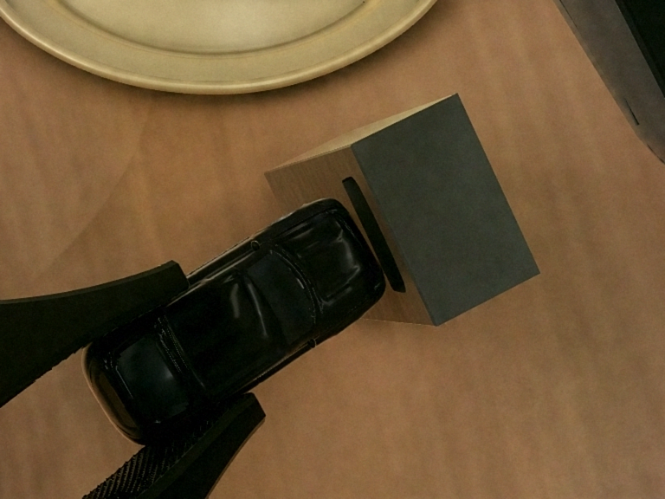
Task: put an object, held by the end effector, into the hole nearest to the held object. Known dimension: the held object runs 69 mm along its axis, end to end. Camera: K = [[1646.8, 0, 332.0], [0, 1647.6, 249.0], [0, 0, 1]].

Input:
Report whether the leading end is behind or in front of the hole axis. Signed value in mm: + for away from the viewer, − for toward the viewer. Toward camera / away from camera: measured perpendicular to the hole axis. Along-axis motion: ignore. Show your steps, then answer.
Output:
Leading end at (364, 239), hole at (374, 235)
Gap along the axis ≈ 2.8 mm
Pushed straight in, it lands at (375, 234)
Its miss has a component of 0.5 px toward the viewer
Scale that way ≈ 1.08 px/mm
Offset = 0.5 / 1.08 = 0.5 mm
Answer: -0.5

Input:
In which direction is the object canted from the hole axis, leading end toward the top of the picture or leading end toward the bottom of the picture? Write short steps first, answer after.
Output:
Leading end at (364, 239)
50 mm back along its center line: (174, 358)
If it were straight, that would be at (162, 340)
The difference has a component of 21.9 px toward the bottom of the picture
At about 4.66 px/mm, that's 21.9 / 4.66 = 4.7 mm
Its back end leans asin(4.7 / 50) = 5° that way, so its leading end points toward the top of the picture
Answer: up

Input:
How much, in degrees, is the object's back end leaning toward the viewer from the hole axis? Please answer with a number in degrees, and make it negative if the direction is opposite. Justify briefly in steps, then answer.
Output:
Leading end at (364, 239)
50 mm back along its center line: (174, 358)
If it were straight, that would be at (162, 340)
The difference has a component of 1.6 px toward the viewer
At about 0.47 px/mm, that's 1.6 / 0.47 = 3.4 mm
Its back end leans asin(3.4 / 50) = 4° that way, so its leading end points away from the viewer
Answer: 4
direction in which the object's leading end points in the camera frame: [0.81, -0.51, 0.28]
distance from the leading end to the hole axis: 0.4 mm
